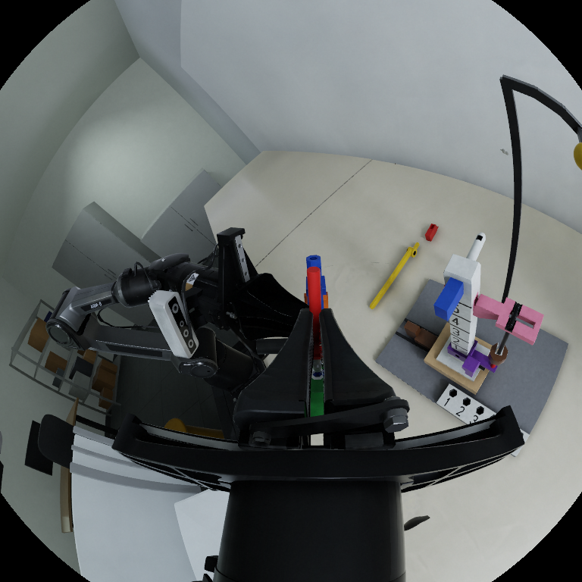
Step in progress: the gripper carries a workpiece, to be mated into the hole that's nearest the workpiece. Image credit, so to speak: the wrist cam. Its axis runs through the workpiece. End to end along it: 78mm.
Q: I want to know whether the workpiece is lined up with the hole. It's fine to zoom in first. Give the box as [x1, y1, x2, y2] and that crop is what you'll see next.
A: [270, 330, 370, 430]
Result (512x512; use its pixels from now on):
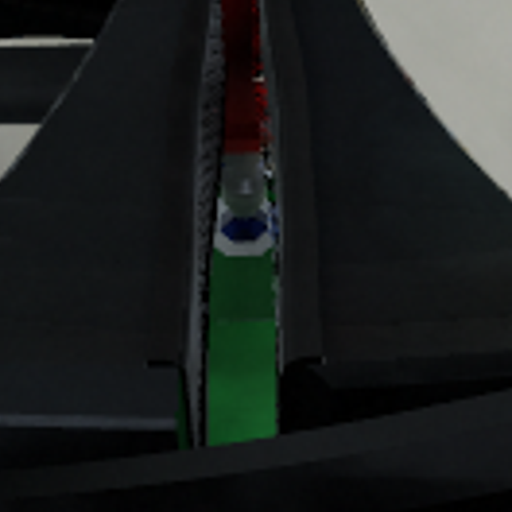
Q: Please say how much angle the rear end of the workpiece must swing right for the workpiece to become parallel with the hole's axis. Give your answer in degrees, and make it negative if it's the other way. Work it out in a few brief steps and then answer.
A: Leading end at [244, 210]
30 mm back along its center line: [239, 55]
If it were straight, that would be at [235, 57]
The difference has a component of 3.9 px right
At about 8.64 px/mm, that's 3.9 / 8.64 = 0.5 mm
Its rear end leans asin(0.5 / 30) = 1° that way, so its leading end points left
=> -1
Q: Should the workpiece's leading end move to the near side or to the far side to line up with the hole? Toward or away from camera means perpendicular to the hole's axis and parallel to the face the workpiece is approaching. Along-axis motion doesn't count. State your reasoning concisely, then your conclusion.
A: Leading end at [244, 210], hole at [243, 223]
Gap along the axis ≈ 5.2 mm
Pushed straight in, it lands at [245, 232]
Its miss has a component of 9.4 px to the near side
Scale that way ≈ 5.87 px/mm
Offset = 9.4 / 5.87 = 1.6 mm
=> Far side
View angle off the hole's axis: 36°
